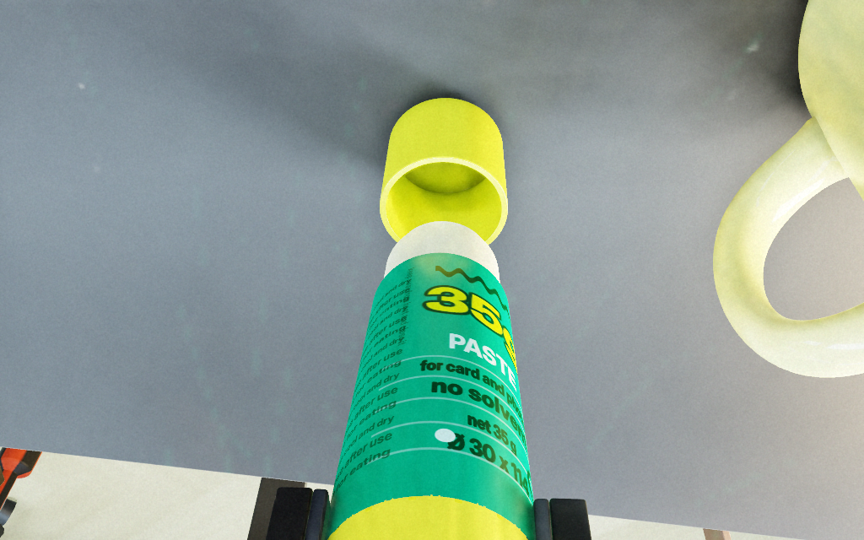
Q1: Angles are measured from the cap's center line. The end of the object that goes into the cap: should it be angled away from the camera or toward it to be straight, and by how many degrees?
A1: Toward the camera, 15°
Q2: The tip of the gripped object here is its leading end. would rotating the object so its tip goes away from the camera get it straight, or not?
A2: no
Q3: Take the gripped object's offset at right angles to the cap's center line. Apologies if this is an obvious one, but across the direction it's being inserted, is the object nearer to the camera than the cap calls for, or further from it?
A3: further
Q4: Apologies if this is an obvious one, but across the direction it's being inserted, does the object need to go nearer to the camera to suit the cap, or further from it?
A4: nearer
